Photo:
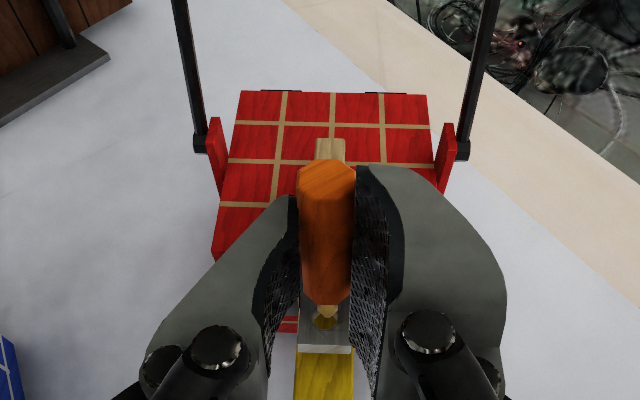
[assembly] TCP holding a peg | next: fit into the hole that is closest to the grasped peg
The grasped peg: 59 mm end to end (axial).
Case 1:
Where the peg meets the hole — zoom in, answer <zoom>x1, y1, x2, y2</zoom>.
<zoom>290, 230, 390, 330</zoom>
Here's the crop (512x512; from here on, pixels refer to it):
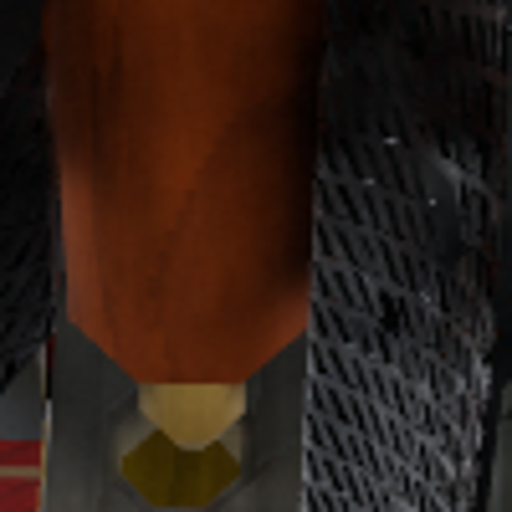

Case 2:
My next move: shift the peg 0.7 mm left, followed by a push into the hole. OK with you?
Not yet. Swing the peg's rear end 5.7° toward the camera, pivoting on its lower end. Then make that move, and push it straight in.

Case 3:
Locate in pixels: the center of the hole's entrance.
(180, 443)

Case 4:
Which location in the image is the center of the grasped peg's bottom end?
(192, 426)

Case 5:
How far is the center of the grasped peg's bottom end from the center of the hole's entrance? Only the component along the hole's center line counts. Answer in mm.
2.4 mm

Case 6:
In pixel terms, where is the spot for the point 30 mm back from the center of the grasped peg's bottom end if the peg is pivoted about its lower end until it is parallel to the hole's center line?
(194, 179)

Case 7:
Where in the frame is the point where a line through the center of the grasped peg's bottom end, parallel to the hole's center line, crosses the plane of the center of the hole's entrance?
(192, 442)
